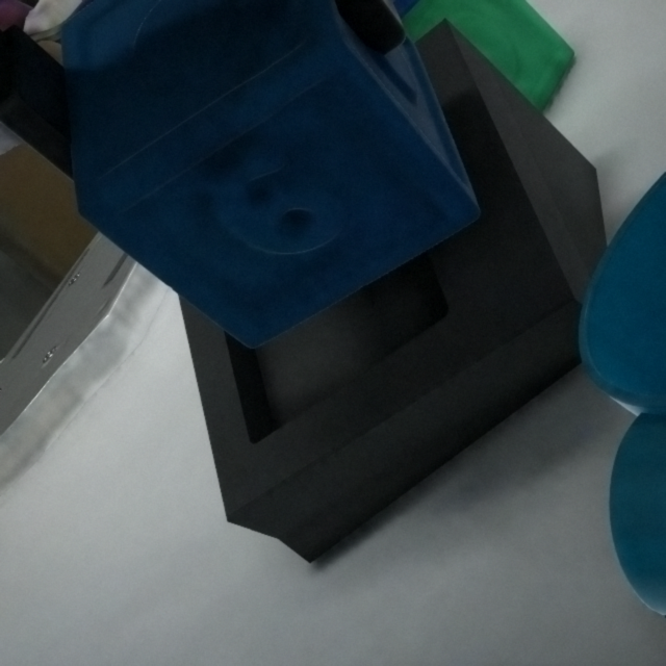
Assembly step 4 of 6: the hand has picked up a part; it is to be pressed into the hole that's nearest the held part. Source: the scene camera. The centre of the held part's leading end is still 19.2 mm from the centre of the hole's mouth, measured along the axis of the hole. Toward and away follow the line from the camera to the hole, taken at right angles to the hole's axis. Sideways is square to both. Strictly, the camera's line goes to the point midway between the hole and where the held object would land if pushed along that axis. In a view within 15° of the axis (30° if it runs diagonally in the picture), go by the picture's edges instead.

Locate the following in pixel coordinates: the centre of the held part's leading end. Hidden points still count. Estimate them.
(337, 194)
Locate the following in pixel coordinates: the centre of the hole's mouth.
(316, 284)
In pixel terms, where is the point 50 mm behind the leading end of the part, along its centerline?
(192, 45)
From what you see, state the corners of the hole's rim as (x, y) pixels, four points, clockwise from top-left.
(206, 260), (380, 127), (451, 313), (251, 446)
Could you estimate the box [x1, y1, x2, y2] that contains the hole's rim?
[206, 127, 451, 446]
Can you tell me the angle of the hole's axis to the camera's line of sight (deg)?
46 deg
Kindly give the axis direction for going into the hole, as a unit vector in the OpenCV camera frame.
[0.61, 0.34, 0.72]
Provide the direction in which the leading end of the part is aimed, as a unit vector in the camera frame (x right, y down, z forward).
[0.52, 0.45, 0.72]
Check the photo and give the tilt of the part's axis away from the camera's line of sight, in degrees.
48 deg
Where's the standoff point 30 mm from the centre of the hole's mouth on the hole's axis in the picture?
(228, 231)
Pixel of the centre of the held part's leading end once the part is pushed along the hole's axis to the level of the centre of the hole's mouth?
(390, 231)
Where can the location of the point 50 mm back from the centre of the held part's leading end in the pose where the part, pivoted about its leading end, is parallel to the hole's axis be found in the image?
(169, 77)
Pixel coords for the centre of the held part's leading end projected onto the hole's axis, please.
(262, 251)
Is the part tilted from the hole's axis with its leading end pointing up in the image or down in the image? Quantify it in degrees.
Down, 8 deg
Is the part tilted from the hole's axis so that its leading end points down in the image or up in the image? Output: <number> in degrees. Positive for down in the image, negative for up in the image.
8
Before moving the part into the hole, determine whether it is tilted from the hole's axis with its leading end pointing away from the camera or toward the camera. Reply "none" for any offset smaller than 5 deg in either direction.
none
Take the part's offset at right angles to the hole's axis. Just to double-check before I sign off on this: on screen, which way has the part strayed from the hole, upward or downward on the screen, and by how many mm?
Upward, 19 mm
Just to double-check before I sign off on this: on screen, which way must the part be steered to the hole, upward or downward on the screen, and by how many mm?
Downward, 19 mm
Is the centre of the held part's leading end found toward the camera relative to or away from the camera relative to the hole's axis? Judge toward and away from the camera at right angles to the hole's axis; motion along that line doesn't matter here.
Toward
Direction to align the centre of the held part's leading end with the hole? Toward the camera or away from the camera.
Away
